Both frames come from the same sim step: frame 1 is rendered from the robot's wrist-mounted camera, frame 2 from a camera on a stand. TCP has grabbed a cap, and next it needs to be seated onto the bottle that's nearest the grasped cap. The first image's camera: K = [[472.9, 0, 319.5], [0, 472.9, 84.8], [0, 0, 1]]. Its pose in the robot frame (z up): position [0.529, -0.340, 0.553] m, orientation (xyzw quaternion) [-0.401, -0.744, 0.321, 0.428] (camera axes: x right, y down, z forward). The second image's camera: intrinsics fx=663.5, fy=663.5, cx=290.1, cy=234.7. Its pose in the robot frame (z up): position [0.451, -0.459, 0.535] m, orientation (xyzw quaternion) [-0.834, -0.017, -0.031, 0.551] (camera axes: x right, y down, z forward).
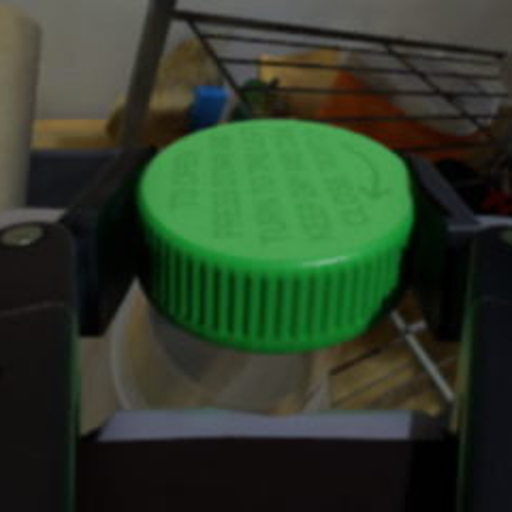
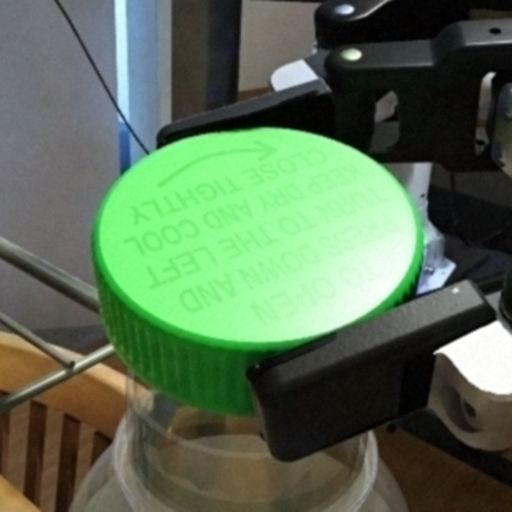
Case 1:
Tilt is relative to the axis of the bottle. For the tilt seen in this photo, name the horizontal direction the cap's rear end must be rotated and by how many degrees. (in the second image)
Right, 2°
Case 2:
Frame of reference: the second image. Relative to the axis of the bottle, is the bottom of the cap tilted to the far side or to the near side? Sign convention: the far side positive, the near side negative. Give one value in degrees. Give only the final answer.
20
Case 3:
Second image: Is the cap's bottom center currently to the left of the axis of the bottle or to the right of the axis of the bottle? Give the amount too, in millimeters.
Right, 0.5 mm
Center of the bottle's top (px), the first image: (249, 295)
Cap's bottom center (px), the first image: (279, 239)
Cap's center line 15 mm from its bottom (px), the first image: (281, 179)
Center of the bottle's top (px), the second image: (251, 372)
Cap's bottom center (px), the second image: (259, 282)
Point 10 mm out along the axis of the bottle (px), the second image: (254, 330)
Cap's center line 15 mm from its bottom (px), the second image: (259, 224)
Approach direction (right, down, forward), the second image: [-0.07, 0.92, 0.39]
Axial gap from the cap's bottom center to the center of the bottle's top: 20.4 mm
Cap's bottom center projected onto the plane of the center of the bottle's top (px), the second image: (254, 371)
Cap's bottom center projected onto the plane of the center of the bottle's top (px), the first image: (249, 297)
